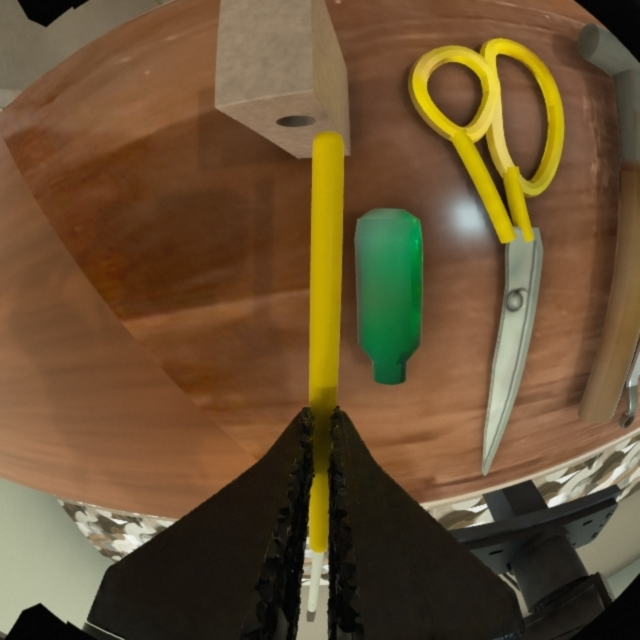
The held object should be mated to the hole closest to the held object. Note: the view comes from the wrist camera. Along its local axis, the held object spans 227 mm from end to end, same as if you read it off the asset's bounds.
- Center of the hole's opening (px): [296, 121]
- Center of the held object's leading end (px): [328, 133]
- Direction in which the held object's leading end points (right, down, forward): [0.03, -0.97, -0.24]
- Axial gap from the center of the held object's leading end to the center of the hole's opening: 0.58 cm
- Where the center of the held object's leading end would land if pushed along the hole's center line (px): [328, 113]
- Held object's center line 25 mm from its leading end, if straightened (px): [331, 226]
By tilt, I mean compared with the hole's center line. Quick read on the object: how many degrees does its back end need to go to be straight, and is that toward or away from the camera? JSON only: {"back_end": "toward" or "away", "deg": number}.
{"back_end": "away", "deg": 4}
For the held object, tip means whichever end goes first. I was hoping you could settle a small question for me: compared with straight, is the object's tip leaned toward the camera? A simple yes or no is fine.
No
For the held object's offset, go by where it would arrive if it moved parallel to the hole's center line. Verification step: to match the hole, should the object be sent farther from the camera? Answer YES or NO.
YES
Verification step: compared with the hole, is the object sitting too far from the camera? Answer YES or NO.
NO
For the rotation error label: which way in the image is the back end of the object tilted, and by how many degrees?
Left, 3°
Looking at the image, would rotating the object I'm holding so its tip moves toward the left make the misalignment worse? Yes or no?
No
